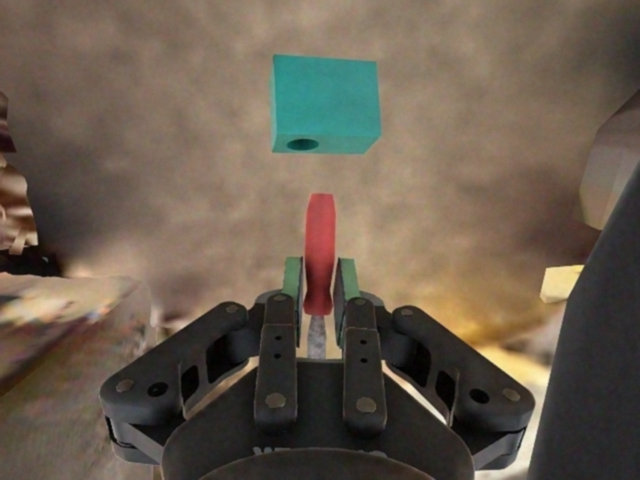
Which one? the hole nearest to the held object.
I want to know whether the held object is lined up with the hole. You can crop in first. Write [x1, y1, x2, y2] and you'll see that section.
[220, 90, 440, 310]
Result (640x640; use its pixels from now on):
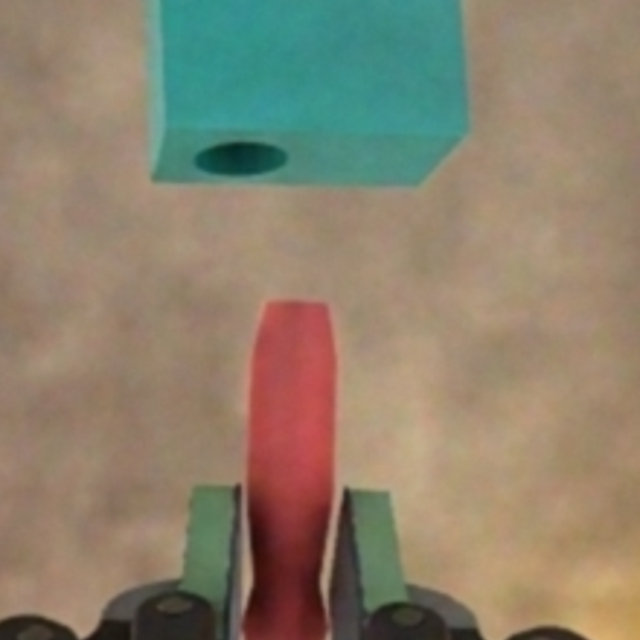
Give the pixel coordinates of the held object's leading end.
[296, 304]
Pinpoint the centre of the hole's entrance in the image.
[241, 159]
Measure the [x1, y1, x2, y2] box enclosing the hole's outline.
[193, 142, 288, 176]
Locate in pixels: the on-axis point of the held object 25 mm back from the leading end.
[291, 443]
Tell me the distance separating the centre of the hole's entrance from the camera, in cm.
20.7 cm
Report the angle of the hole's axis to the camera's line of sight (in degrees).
70
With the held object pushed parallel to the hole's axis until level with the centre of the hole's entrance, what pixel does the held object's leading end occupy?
[288, 169]
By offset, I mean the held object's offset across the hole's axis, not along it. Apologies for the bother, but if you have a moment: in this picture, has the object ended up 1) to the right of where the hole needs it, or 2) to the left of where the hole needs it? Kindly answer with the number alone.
1
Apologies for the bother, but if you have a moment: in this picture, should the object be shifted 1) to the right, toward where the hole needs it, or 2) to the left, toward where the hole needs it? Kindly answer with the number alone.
2
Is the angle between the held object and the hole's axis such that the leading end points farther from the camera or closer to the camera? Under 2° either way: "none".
closer
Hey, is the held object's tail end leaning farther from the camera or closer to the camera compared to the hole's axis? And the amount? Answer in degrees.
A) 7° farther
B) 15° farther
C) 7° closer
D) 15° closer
A
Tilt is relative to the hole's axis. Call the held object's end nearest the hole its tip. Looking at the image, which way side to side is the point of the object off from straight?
Right
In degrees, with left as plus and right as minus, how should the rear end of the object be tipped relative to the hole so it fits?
-5°
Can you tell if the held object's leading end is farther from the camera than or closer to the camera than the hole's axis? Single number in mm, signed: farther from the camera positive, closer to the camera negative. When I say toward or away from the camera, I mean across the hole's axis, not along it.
6.3
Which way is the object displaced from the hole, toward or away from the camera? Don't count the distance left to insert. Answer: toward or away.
away
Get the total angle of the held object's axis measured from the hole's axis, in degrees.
9
